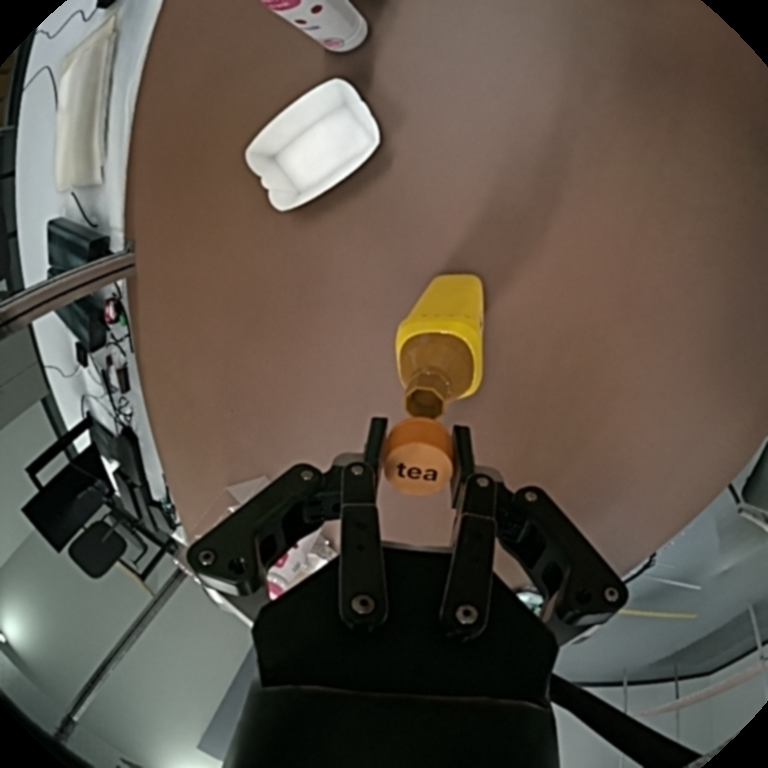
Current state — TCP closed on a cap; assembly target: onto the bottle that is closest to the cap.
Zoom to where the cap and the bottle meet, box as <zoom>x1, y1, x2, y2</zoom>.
<zoom>370, 350, 530, 510</zoom>
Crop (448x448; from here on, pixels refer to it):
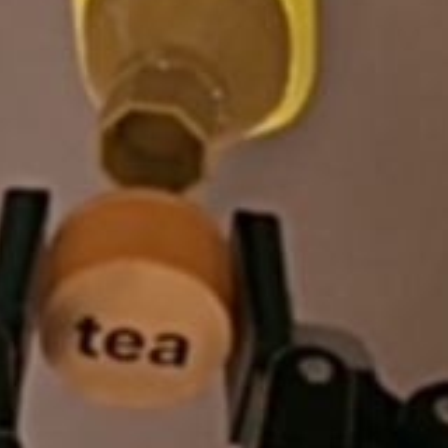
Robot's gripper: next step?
Swing the cap's rear end 8.7° to the left and 4.8° further from the camera, pivoting on its leading end. Shift the cap 3.5 mm to the left and 3.2 mm further from the camera. Then guide it straight on.
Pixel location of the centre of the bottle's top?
(152, 155)
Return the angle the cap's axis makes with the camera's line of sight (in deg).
37.3°
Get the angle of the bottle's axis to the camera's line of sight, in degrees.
35.0°
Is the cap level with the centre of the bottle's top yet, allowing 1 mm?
no
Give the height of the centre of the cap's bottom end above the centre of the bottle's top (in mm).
35.7 mm
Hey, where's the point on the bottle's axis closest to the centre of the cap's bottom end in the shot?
(114, 266)
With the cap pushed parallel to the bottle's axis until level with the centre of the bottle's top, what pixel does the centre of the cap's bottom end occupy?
(172, 148)
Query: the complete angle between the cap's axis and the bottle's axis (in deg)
9.9°
